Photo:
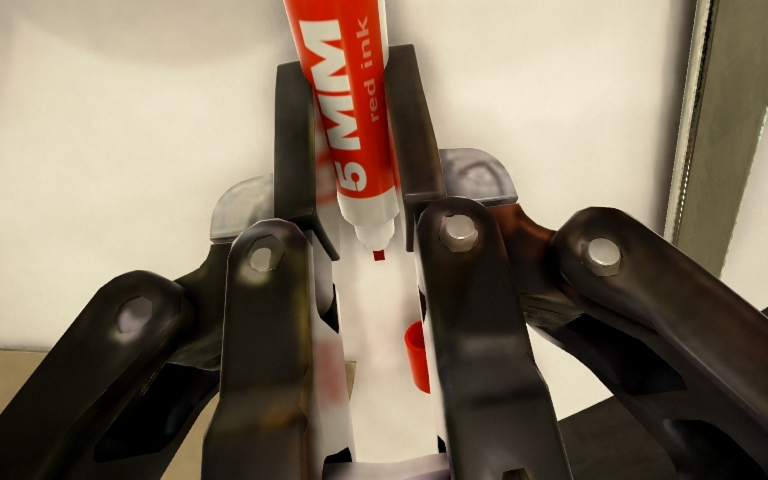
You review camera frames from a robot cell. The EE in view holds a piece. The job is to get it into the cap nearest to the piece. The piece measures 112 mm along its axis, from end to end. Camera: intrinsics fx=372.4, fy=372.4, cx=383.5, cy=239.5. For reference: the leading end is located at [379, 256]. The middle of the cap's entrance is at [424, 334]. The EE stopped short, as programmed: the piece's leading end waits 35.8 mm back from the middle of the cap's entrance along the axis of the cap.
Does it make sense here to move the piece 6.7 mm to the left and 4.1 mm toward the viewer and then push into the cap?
Not yet. That move goes the wrong way. Tilt the piece's rear end 5.7° to the left and 13.4° away from the viewer, pivoting on its leading end. Move the piece 6.7 mm to the right and 4.1 mm toward the viewer. Then guide it straight in.
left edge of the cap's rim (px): [408, 339]
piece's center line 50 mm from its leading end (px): [353, 107]
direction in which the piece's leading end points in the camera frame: [0.10, 0.67, 0.73]
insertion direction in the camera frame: [0.24, 0.79, 0.56]
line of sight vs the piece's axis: 40.3°
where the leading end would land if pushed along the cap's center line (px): [404, 331]
